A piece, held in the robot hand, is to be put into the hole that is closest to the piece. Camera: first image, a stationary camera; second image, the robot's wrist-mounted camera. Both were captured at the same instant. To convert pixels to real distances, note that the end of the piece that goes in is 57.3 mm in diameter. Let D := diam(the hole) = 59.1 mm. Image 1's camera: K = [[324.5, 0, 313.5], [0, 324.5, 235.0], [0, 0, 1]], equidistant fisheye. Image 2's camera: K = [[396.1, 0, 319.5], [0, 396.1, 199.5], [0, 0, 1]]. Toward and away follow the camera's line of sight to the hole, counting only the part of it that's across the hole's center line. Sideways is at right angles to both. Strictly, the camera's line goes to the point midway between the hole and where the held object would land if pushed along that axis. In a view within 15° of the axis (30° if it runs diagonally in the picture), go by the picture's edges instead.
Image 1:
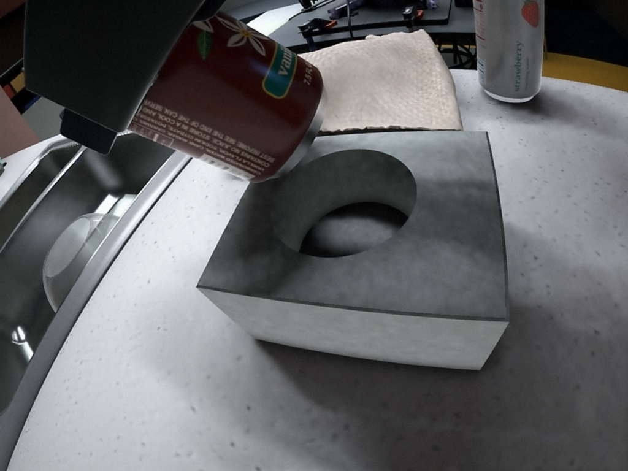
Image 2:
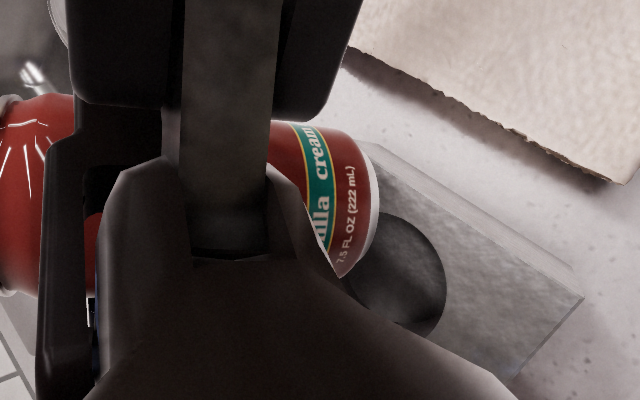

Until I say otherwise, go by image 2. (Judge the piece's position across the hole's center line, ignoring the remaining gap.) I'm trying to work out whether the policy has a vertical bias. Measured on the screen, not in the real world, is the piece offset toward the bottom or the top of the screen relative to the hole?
Top
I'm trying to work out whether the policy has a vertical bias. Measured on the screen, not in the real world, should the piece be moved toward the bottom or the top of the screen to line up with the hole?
Bottom
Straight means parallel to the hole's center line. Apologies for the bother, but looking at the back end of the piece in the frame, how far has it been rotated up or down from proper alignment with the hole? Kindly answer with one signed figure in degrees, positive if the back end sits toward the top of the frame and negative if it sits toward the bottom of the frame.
+18°
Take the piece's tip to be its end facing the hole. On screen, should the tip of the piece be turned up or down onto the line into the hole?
up
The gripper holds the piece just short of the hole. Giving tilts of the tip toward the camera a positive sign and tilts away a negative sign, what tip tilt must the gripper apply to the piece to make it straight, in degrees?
-32°
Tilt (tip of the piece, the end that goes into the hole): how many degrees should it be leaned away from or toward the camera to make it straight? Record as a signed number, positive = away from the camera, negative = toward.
32°
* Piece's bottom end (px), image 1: (294, 130)
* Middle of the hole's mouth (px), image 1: (341, 195)
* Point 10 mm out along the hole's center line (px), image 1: (335, 176)
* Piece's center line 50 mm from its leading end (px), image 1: (192, 78)
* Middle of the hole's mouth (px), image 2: (374, 281)
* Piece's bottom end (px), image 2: (345, 204)
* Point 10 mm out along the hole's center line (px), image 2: (365, 287)
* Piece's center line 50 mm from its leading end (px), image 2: (215, 201)
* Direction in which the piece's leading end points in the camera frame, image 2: [0.90, 0.03, 0.44]
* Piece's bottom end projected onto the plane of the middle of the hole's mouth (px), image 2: (361, 202)
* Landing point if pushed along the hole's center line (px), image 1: (305, 158)
